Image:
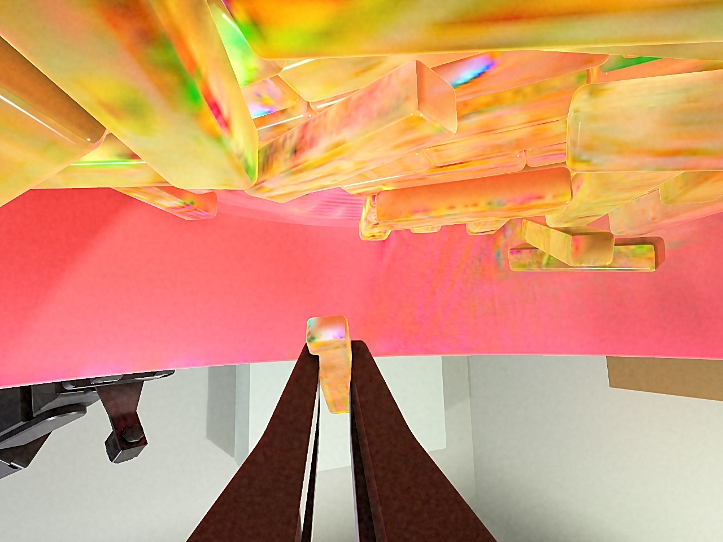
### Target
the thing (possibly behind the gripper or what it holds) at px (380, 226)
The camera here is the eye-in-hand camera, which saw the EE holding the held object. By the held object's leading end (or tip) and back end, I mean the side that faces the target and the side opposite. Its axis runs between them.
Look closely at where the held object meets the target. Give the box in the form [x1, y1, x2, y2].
[200, 130, 540, 470]
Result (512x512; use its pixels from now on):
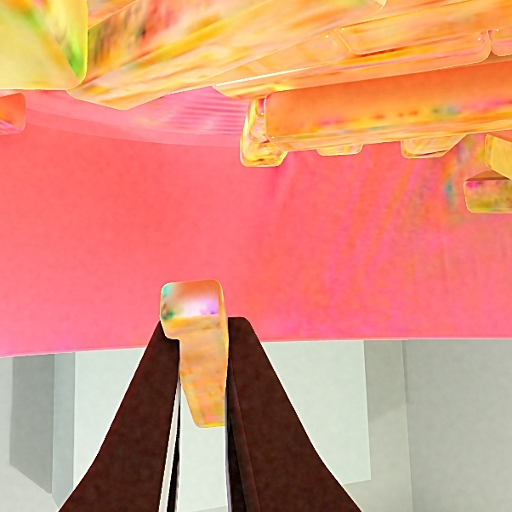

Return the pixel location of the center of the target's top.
(271,145)

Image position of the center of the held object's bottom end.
(205,342)

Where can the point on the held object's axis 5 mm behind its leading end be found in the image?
(206,368)

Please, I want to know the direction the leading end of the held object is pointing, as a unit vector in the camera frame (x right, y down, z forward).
[-0.06, -0.72, 0.69]

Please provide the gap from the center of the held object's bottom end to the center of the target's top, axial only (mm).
35.5

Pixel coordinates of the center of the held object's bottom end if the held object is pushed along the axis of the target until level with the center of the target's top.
(202,140)

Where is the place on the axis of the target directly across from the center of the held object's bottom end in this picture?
(277,338)

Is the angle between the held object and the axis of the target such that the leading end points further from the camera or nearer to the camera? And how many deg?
35° further

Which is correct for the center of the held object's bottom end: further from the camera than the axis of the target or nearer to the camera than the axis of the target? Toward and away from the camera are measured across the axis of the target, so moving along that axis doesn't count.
Nearer

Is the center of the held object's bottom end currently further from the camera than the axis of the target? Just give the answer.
No

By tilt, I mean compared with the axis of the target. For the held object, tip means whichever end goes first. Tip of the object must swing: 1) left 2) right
2

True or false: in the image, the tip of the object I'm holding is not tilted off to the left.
False

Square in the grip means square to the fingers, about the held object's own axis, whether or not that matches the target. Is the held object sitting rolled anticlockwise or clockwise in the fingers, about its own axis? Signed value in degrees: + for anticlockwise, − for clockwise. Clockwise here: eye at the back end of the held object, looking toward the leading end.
9

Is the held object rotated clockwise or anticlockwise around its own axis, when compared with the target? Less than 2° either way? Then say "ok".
Anticlockwise
